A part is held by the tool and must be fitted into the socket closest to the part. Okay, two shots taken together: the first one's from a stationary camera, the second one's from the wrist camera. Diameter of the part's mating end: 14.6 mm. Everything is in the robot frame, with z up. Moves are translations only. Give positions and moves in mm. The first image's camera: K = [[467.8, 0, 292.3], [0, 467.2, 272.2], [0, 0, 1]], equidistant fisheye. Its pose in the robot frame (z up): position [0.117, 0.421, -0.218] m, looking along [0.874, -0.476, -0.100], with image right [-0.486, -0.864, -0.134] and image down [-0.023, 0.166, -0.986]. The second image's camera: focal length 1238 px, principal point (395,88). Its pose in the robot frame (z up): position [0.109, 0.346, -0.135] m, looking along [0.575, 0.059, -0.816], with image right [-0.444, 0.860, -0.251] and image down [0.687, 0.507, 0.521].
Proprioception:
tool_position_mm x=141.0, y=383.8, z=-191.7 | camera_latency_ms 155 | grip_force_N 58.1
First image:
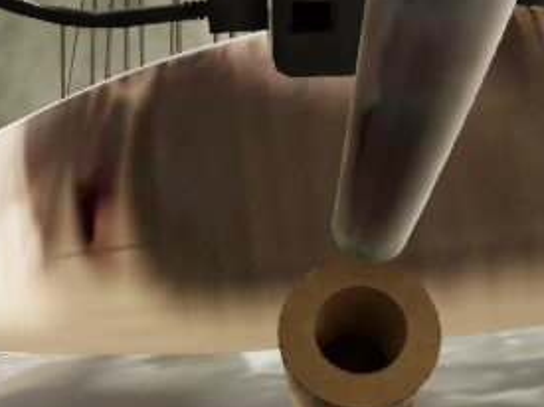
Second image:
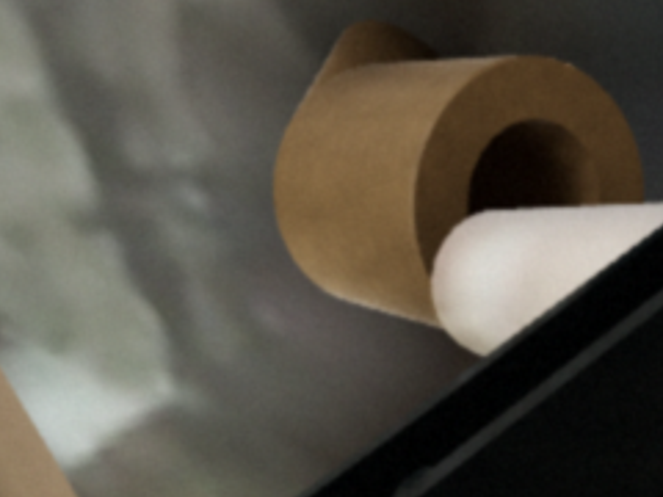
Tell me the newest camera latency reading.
155 ms
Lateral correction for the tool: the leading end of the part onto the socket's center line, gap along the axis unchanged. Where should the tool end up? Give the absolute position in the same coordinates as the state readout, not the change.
x=135.7, y=390.2, z=-202.8
